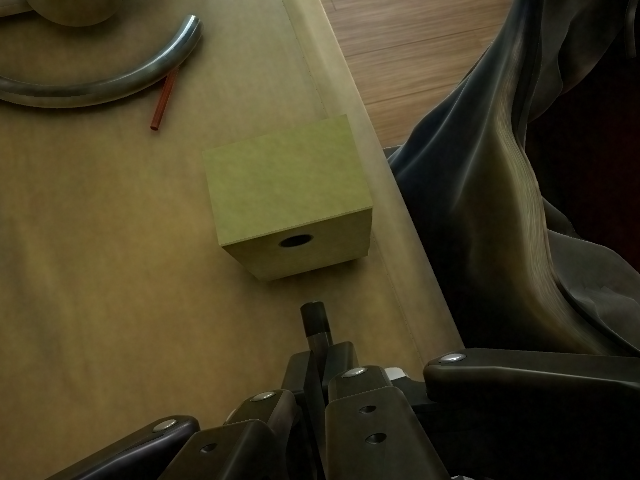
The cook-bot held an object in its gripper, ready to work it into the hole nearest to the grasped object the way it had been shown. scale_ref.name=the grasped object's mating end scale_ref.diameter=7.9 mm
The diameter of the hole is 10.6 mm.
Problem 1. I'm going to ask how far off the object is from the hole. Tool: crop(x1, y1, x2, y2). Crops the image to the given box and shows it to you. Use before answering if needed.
crop(210, 200, 410, 400)
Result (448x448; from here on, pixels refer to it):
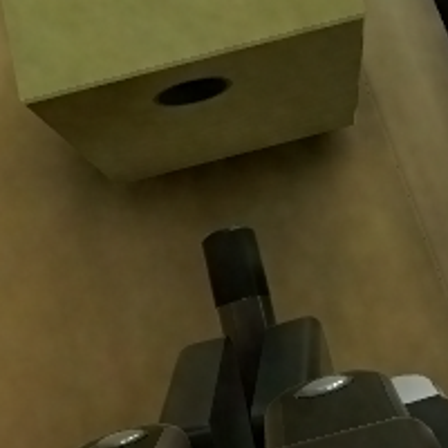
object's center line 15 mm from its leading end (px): (251, 336)
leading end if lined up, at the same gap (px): (225, 230)
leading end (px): (226, 231)
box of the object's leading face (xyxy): [198, 222, 253, 239]
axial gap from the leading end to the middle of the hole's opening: 21.1 mm
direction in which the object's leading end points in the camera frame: [-0.24, -0.92, 0.32]
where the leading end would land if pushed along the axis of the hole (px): (193, 92)
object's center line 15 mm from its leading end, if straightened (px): (251, 336)
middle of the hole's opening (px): (192, 92)
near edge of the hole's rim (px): (190, 81)
